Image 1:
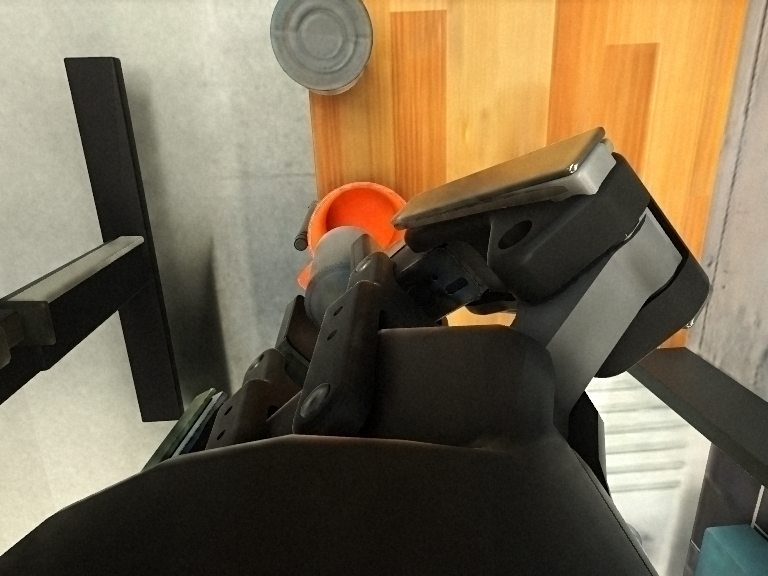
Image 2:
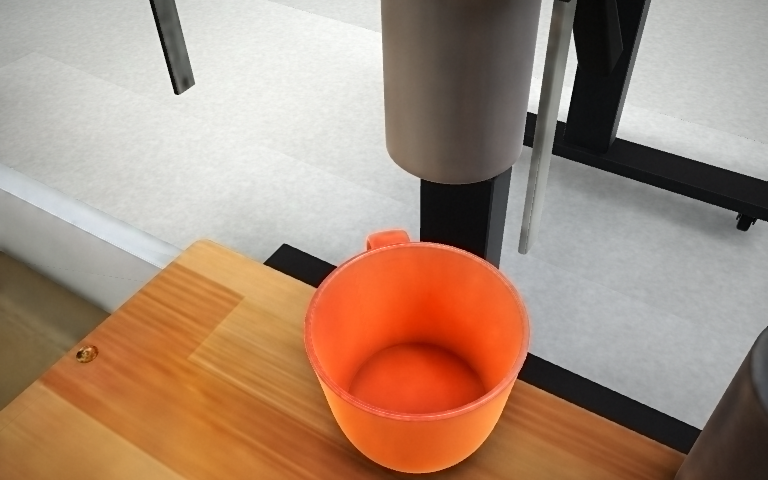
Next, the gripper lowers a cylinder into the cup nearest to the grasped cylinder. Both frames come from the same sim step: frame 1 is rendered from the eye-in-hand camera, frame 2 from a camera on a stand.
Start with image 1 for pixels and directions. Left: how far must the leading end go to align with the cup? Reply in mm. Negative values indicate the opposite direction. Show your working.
Leading end at (347, 258), cup at (363, 238)
Gap along the axis ≈ 52.2 mm
Pushed straight in, it lands at (347, 230)
Its miss has a component of 15.8 px left
Scale that way ≈ 1.91 px/mm
Offset = 15.8 / 1.91 = 8.3 mm
Final answer: -8.3

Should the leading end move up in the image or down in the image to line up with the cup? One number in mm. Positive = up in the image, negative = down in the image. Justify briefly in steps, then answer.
Leading end at (347, 258), cup at (363, 238)
Gap along the axis ≈ 52.2 mm
Pushed straight in, it lands at (347, 230)
Its miss has a component of 7.5 px up in the image
Scale that way ≈ 1.86 px/mm
Offset = 7.5 / 1.86 = 4.0 mm
Final answer: -4.0
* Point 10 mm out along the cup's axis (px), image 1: (363, 242)
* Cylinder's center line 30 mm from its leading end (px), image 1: (347, 281)
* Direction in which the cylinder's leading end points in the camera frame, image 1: [-0.06, -0.34, 0.94]
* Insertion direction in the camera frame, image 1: [-0.07, -0.33, 0.94]
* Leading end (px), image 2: (453, 143)
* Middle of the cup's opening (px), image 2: (416, 319)
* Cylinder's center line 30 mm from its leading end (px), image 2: (460, 2)
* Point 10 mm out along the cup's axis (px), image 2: (416, 294)
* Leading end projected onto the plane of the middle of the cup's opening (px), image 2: (445, 304)
